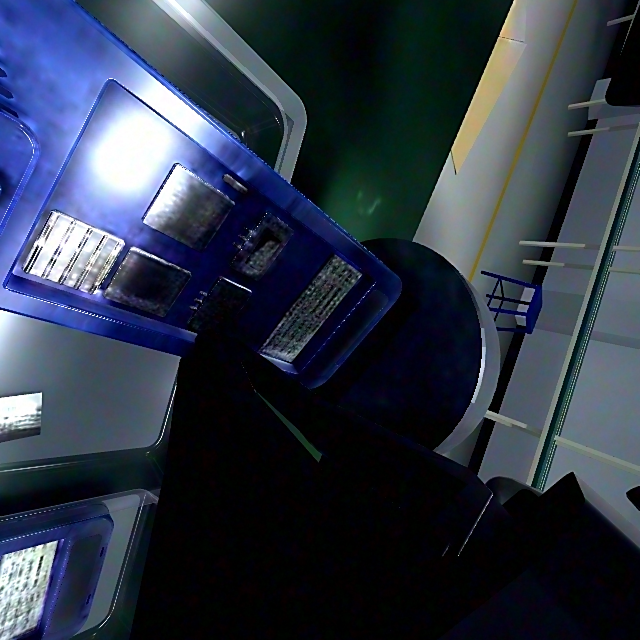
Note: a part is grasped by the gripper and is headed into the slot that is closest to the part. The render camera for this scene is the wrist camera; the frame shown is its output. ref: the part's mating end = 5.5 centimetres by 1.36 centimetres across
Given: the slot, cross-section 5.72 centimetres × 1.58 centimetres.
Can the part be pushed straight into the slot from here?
No. Swing the part's back end 6° down in the image and 5° towards the camera, pivoting on its leading end. Shift the part 5 mm down in the image and 3 mm towards the camera. Then guide it straight in.
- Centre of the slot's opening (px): [359, 347]
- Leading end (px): [353, 332]
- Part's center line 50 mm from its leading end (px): [252, 281]
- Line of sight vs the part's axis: 40°
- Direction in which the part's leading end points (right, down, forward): [0.65, 0.32, 0.69]
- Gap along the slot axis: 3 mm
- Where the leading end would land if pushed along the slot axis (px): [357, 333]
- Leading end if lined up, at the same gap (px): [355, 346]
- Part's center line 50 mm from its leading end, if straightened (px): [255, 301]
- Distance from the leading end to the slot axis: 6 mm
